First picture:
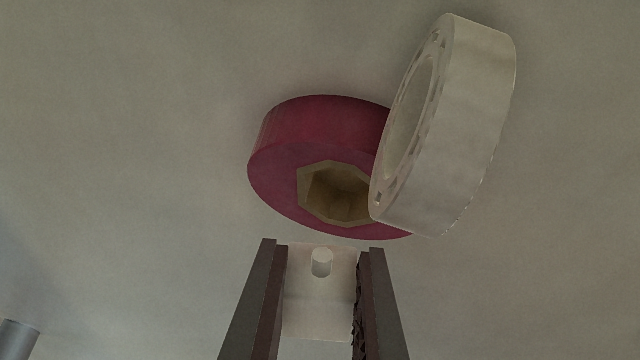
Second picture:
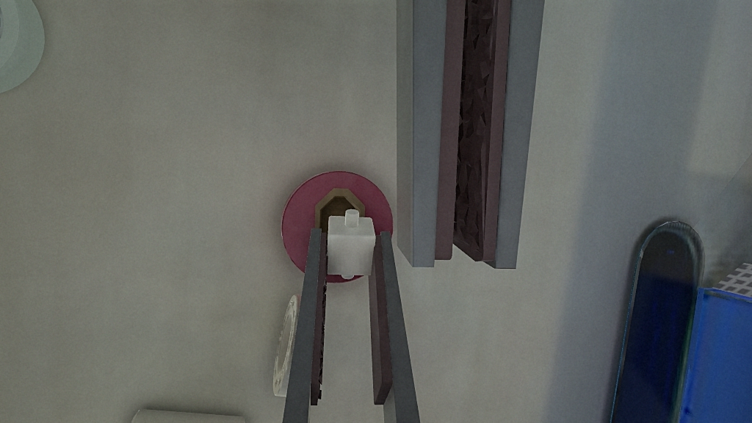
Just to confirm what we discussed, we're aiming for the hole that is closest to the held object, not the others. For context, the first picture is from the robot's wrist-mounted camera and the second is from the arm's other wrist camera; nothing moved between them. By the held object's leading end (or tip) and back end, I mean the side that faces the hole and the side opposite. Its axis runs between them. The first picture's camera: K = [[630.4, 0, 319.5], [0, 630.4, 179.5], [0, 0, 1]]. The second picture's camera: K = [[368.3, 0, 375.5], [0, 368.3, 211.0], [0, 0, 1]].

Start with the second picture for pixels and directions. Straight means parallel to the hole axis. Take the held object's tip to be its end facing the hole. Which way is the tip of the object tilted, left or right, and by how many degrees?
Right, 10 degrees
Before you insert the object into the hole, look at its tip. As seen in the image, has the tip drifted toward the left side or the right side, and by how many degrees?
The right side, 10 degrees
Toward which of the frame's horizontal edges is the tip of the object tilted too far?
Toward the top edge
